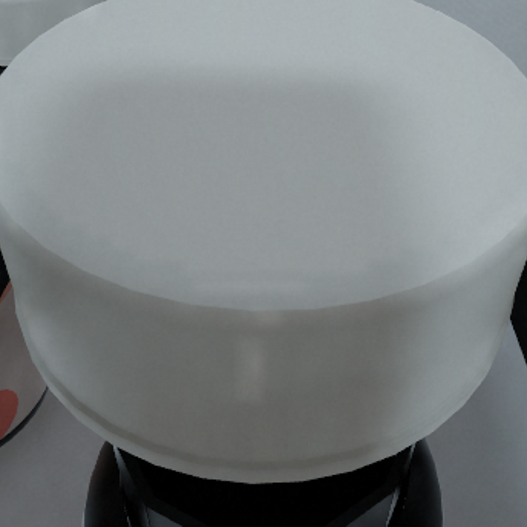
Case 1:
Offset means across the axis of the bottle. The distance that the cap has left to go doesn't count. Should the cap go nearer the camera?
No
